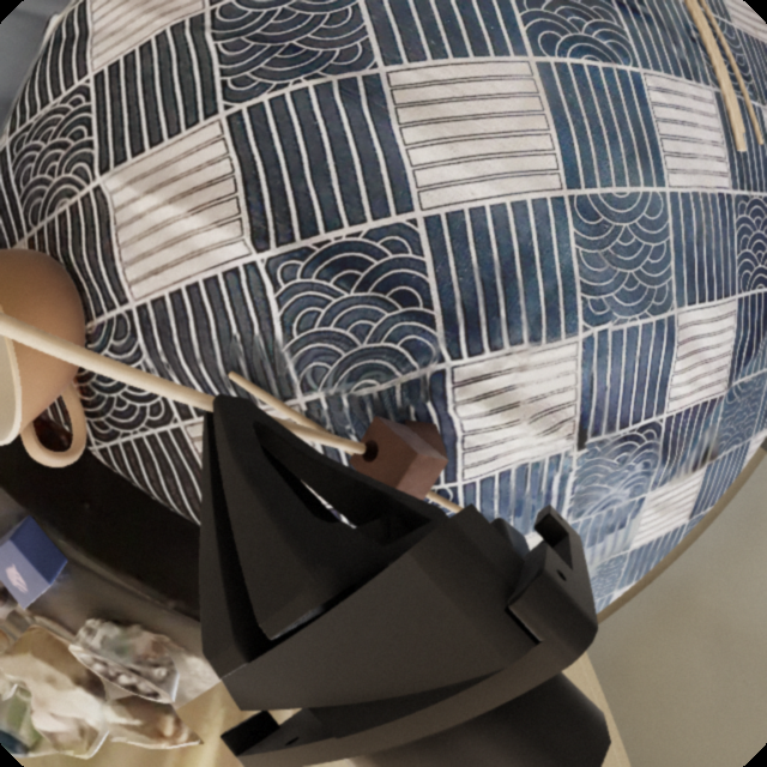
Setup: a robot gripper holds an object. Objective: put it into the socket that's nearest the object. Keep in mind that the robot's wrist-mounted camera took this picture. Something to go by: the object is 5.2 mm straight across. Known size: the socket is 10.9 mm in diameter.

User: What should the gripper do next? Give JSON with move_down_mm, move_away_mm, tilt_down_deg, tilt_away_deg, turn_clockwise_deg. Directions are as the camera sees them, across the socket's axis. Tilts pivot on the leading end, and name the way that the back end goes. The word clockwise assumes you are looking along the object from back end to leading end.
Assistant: {"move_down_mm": 0.2, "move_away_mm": -2.9, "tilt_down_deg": 1, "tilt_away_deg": 7, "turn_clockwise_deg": 0}
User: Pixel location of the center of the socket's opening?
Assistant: (370, 451)
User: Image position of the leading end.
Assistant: (362, 448)
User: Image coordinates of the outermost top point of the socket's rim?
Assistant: (372, 439)
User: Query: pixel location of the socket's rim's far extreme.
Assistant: (362, 449)
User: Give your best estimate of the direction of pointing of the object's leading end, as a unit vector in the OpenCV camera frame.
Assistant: [0.58, 0.31, 0.75]
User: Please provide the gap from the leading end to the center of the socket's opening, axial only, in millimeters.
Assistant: 2.4 mm
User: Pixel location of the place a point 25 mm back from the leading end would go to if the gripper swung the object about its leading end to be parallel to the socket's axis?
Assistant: (320, 438)
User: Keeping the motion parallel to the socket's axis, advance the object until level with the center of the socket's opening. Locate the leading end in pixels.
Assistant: (366, 449)
